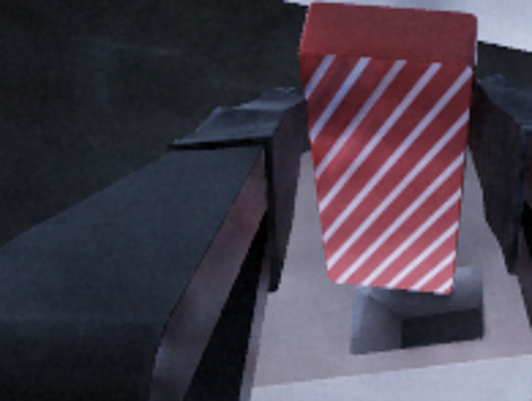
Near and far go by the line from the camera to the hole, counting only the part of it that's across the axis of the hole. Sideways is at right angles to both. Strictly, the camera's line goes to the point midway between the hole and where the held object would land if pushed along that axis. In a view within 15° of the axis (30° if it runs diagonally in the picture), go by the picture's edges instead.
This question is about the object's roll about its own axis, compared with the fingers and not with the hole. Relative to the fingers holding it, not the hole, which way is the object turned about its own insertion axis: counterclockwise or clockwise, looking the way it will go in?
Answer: Clockwise
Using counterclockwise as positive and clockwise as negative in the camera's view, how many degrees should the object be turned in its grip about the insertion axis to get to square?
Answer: +7°
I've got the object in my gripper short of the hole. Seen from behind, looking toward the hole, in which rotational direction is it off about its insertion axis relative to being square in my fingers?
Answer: Clockwise
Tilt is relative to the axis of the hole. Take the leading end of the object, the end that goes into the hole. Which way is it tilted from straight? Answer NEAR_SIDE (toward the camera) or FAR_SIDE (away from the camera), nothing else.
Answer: FAR_SIDE
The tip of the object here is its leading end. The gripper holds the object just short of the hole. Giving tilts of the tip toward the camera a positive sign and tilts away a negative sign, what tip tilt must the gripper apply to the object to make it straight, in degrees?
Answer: +20°
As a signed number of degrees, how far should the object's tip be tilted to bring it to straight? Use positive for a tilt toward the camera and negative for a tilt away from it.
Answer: +20°
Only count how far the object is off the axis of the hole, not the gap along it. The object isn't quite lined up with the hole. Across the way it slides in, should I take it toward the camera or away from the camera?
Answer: toward
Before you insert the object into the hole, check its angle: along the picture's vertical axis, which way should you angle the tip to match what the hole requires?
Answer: Up
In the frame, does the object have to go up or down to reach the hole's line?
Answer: It has to go down in the frame.
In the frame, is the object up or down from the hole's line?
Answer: It's up from the line in the frame.
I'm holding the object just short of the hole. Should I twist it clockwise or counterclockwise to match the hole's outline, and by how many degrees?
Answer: Counterclockwise, 3 degrees.
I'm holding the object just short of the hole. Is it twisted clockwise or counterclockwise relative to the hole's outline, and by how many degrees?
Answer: Clockwise, 3 degrees.
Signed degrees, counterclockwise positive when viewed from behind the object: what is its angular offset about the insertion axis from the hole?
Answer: -3
